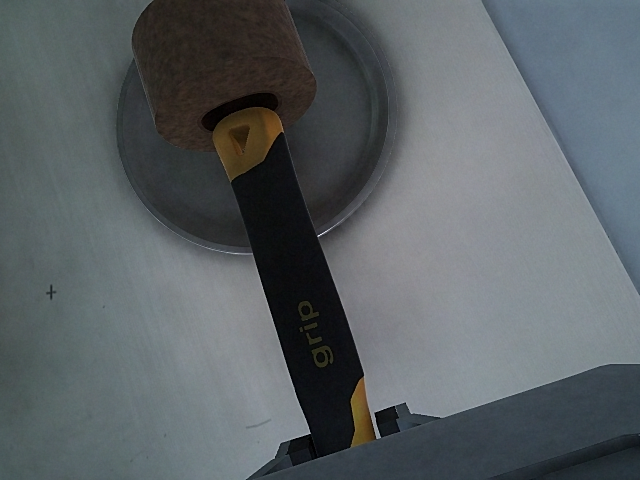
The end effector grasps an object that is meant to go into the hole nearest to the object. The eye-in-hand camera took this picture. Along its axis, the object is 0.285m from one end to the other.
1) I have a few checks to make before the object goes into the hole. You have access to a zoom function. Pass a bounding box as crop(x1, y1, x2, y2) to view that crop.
crop(70, 50, 460, 440)
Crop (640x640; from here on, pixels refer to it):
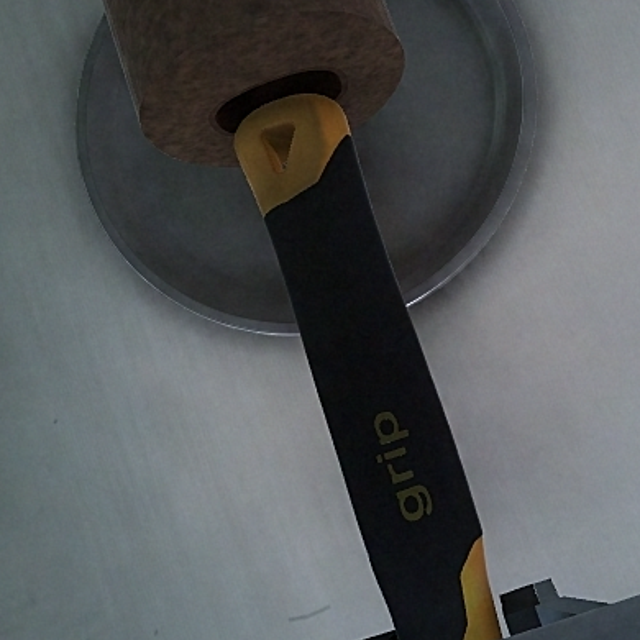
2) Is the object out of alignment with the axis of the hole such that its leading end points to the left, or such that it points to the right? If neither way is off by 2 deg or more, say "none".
none
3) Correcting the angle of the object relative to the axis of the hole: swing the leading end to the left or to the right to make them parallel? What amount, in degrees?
left, 1 deg
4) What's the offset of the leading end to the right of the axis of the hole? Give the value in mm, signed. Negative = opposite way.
+0.2
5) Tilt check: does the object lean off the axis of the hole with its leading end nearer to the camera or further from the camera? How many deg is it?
further, 7 deg
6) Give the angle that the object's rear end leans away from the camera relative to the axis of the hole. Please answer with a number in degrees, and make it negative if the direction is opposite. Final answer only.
-7
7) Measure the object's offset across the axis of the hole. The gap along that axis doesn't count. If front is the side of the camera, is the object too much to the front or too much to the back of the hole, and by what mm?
Too much to the back, 5.0 mm.
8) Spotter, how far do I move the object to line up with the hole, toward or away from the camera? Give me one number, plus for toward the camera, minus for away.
+5.0 mm
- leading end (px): (284, 113)
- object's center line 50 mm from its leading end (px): (327, 251)
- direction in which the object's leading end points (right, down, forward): [-0.31, -0.92, 0.25]
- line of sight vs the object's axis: 56 deg
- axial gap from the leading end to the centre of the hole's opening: 0.8 mm
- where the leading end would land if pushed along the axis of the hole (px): (283, 110)
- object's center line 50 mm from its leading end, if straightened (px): (333, 255)
